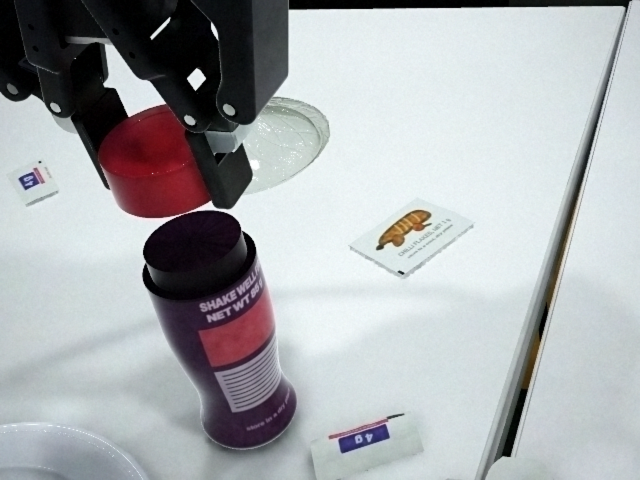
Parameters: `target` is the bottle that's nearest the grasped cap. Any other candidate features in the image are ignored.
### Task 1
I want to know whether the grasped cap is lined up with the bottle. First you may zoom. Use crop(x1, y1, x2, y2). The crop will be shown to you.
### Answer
crop(50, 60, 330, 340)
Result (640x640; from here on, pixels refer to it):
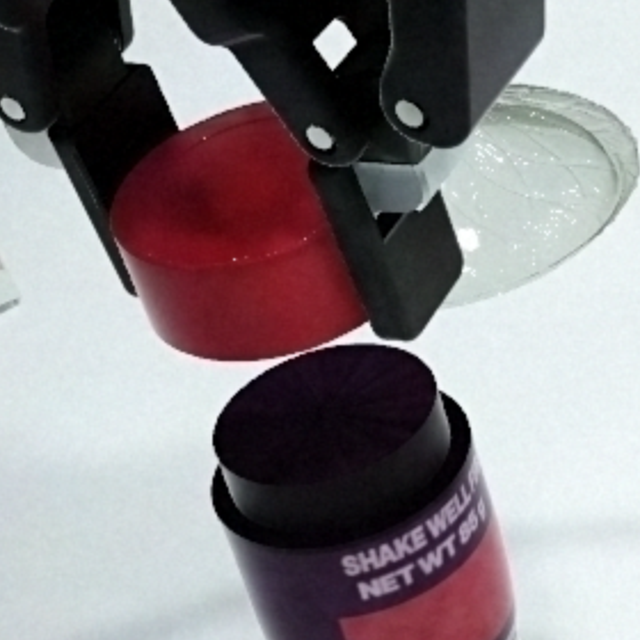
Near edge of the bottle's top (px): [346, 476]
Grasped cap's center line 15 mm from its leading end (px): [260, 199]
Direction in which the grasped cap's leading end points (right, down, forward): [0.19, 0.75, 0.63]
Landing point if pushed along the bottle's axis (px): [337, 419]
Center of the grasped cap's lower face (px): [287, 270]
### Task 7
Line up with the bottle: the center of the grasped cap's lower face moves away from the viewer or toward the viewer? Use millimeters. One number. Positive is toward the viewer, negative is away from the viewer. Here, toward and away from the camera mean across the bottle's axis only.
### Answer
-3.7
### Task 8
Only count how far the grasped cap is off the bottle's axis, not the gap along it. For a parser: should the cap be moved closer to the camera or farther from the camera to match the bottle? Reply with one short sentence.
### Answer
It should be moved farther from the camera.
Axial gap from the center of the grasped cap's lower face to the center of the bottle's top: 32.7 mm
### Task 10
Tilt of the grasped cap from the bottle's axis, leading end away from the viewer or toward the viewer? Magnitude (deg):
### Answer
3° away
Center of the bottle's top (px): [324, 411]
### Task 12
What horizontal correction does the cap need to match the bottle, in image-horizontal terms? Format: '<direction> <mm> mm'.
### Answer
left 1.7 mm
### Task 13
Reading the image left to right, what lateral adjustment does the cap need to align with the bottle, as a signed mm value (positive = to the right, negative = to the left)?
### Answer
-1.7 mm
